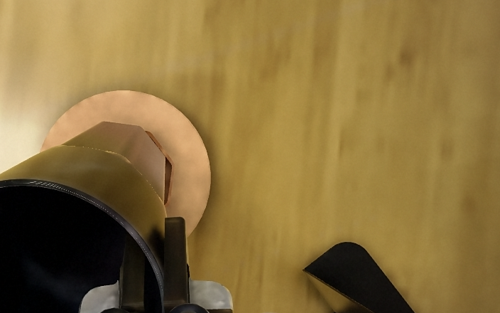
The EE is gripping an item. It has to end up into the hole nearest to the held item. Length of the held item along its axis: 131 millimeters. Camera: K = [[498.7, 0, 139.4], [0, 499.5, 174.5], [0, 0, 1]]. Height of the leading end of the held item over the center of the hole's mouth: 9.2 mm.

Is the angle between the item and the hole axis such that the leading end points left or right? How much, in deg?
Right, 8°

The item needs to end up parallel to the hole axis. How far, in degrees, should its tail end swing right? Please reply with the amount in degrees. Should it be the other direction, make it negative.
8

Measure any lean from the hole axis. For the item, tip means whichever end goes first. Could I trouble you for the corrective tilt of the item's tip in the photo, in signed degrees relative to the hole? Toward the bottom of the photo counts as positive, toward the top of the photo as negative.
+19°

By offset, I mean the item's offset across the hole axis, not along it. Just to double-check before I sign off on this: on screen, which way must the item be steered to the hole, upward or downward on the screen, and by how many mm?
Downward, 5 mm

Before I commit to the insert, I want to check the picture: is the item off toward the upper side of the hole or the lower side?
It's off toward the upper side in the picture.
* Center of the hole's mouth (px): (123, 177)
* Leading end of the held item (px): (117, 167)
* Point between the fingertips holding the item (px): (158, 236)
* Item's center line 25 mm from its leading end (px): (108, 183)
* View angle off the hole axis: 2°
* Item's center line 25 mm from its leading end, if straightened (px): (115, 166)
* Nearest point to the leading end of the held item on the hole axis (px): (122, 177)
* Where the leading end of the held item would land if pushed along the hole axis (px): (118, 168)
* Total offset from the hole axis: 6 mm
